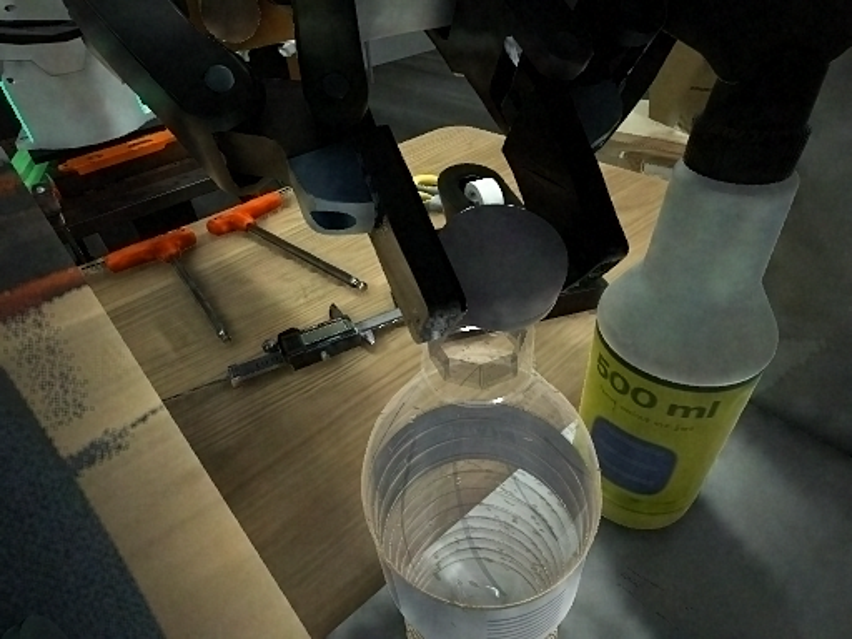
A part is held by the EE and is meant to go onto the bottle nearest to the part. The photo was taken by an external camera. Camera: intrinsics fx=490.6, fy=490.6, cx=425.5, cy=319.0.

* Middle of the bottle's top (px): (477, 333)
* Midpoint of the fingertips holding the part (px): (520, 305)
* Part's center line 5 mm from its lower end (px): (499, 263)
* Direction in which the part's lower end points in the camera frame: [-0.04, 0.53, 0.85]
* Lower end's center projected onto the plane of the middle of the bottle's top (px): (494, 317)
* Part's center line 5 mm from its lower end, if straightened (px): (495, 257)
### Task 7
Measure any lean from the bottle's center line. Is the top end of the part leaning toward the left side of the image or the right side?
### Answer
Right side
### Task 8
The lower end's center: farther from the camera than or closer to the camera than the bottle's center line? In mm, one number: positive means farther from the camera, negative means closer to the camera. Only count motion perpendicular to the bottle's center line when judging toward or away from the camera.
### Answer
6
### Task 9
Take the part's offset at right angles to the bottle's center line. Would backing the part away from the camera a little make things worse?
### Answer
Yes
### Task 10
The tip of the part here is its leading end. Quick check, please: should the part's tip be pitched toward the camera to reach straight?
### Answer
Yes
